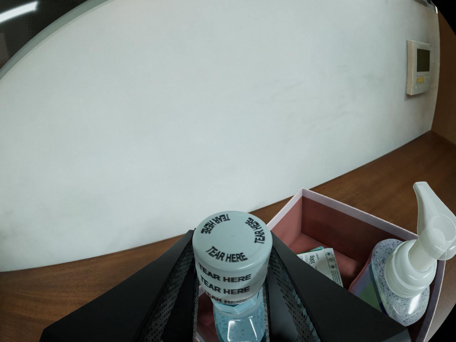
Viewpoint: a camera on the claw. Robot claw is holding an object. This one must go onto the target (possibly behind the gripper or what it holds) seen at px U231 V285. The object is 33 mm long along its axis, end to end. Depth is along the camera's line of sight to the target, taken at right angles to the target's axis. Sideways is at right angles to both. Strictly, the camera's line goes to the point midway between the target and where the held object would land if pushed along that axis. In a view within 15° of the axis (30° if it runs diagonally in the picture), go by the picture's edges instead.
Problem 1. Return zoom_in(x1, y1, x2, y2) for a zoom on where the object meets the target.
zoom_in(180, 210, 300, 330)
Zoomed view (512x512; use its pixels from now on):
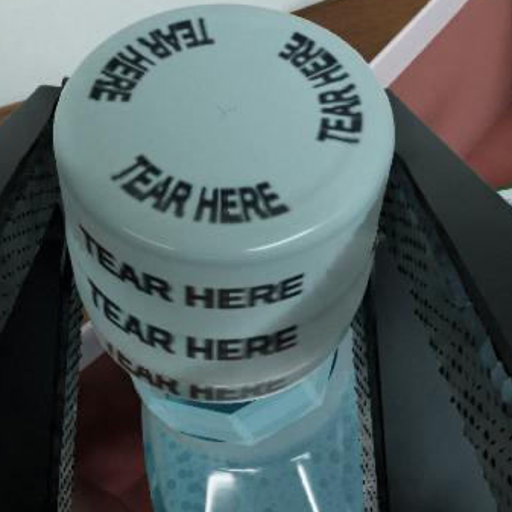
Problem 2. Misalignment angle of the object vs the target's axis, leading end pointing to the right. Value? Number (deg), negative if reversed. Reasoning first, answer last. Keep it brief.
Leading end at [221, 285]
30 mm back along its center line: [223, 127]
If it were straight, that would be at [148, 153]
The difference has a component of 78.2 px to the right
At about 10.98 px/mm, that's 78.2 / 10.98 = 7.1 mm
Its upper end leans asin(7.1 / 30) = 14° that way, so its leading end points to the left
So: -14
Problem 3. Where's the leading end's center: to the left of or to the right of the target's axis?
right
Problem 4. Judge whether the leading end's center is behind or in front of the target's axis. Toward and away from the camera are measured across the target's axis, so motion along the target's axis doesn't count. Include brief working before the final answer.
Leading end at [221, 285], target at [219, 324]
Gap along the axis ≈ 4.0 mm
Pushed straight on, it lands at [228, 297]
Its miss has a component of 19.3 px away from the viewer
Scale that way ≈ 7.27 px/mm
Offset = 19.3 / 7.27 = 2.7 mm
So: behind
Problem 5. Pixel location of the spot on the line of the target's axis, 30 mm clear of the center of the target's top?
[148, 208]
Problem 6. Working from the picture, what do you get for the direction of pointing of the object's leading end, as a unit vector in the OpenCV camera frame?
[0.01, 0.86, 0.51]
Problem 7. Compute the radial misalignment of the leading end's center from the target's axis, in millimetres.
3.7 mm
